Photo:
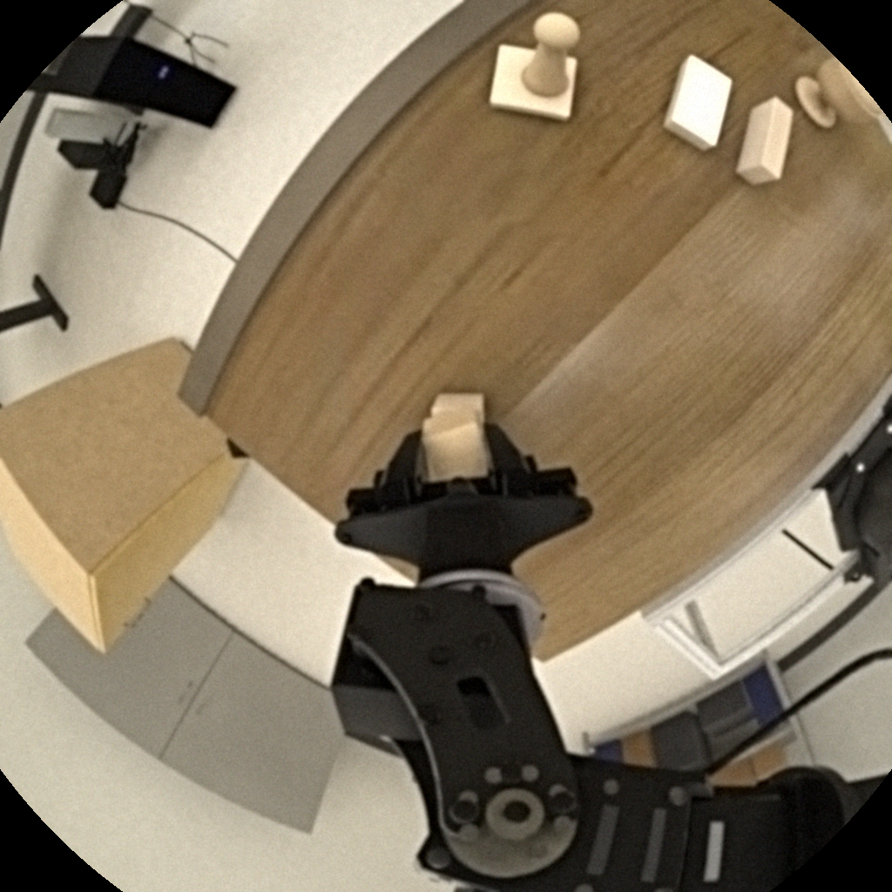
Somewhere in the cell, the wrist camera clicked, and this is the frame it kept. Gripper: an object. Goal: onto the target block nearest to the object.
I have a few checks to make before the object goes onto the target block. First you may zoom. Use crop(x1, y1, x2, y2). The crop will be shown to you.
crop(390, 370, 490, 470)
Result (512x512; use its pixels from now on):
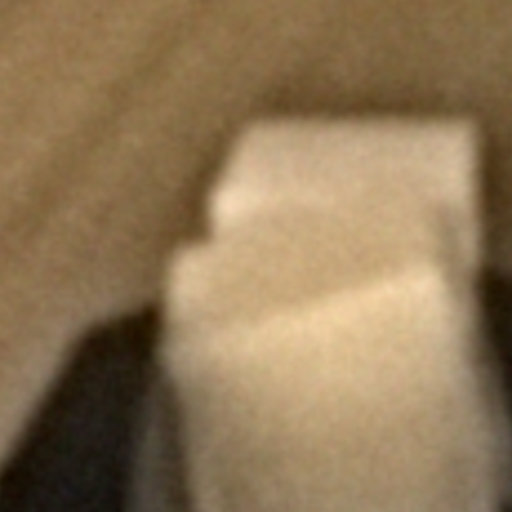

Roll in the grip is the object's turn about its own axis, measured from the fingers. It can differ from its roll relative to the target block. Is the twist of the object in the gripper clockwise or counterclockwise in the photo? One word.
counterclockwise

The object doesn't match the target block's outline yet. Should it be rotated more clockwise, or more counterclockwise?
It should be rotated more clockwise.

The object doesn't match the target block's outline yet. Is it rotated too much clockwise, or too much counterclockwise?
It's rotated too much counterclockwise.

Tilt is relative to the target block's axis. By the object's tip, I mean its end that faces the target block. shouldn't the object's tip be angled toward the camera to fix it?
yes

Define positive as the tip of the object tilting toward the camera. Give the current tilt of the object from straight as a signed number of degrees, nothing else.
-3
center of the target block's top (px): (342, 314)

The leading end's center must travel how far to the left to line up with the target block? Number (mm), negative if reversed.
-0.3

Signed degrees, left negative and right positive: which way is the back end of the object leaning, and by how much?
+7°

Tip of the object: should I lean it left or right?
Right.
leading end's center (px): (336, 326)
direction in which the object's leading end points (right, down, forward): [0.00, -0.42, 0.91]
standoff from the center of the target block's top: 4.0 mm
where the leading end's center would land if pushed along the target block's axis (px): (339, 312)
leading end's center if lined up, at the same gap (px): (338, 328)
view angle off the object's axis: 23°
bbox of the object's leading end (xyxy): [174, 174, 491, 469]
